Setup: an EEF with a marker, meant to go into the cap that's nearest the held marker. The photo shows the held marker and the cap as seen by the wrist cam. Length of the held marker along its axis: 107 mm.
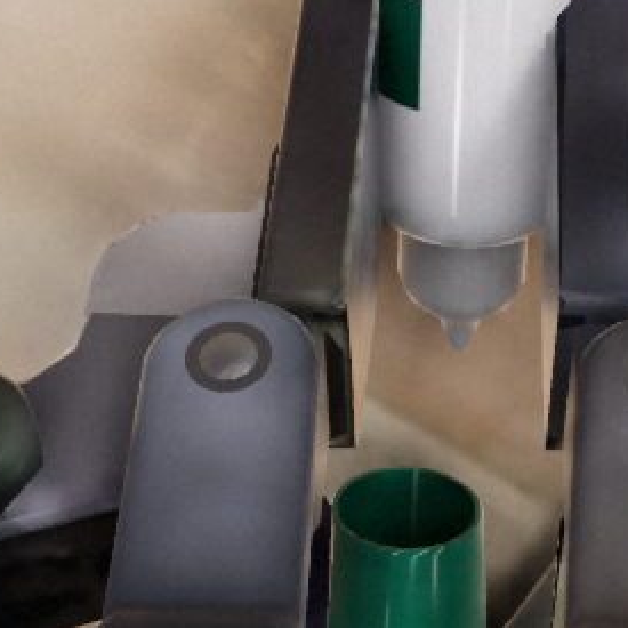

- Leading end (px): (458, 348)
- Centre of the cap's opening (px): (406, 508)
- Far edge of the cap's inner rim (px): (410, 469)
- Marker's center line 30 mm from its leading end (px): (475, 60)
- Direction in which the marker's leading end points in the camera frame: [-0.07, 0.90, 0.42]
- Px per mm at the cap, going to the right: 9.9
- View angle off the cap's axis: 56°
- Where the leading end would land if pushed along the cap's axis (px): (445, 527)
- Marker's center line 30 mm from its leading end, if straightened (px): (480, 50)

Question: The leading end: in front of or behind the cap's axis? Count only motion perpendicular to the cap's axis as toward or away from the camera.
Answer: In front

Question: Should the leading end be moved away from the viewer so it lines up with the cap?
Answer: Yes

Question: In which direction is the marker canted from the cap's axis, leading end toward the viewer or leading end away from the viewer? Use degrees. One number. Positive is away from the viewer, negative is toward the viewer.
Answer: +5
